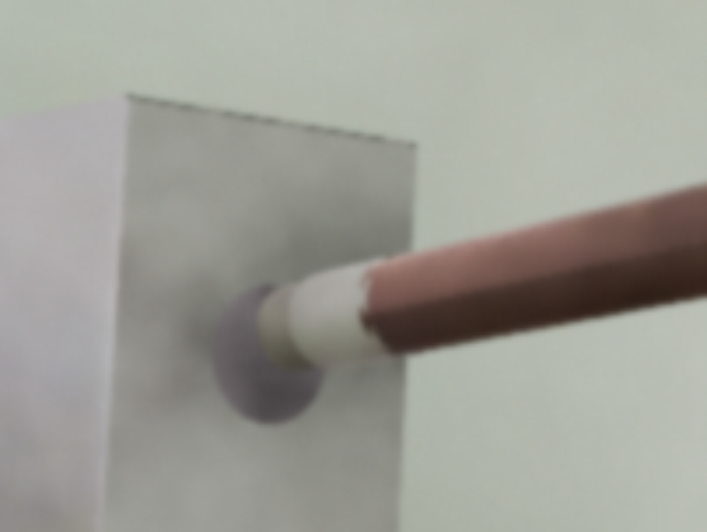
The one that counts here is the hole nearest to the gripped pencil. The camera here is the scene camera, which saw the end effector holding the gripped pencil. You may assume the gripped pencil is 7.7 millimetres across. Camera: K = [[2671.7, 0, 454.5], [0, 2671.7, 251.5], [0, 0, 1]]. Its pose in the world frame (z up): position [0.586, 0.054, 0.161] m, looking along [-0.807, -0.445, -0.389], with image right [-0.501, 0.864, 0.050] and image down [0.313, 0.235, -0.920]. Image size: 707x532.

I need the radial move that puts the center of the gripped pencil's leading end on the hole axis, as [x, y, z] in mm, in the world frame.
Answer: [-1.1, 1.3, -2.0]
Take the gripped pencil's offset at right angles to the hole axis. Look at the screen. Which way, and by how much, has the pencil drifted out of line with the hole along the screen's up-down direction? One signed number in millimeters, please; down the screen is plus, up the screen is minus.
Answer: -1.9 mm
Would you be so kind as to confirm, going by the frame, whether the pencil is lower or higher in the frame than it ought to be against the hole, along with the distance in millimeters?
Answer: Higher, 1.9 mm
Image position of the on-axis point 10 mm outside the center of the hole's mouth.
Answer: [343, 350]
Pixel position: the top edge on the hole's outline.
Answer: [266, 284]
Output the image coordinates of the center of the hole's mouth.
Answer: [270, 354]
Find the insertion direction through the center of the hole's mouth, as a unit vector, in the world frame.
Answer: [-0.29, -0.87, -0.39]
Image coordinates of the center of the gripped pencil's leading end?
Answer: [286, 330]
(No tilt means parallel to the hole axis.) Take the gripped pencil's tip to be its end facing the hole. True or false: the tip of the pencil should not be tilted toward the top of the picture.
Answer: False
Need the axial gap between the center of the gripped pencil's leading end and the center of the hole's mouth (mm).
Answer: 5.1
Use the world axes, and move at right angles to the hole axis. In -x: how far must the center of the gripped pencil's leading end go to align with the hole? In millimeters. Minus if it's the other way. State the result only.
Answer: 1.1
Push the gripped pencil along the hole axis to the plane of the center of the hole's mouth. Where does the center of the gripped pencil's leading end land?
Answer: [250, 332]
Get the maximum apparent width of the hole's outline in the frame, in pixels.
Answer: 141
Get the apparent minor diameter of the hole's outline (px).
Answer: 115
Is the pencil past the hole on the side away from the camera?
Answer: No
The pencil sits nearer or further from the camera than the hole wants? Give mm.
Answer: Nearer, 1.9 mm.
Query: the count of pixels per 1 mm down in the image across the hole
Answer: 12.3
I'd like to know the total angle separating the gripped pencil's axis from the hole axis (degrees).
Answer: 5
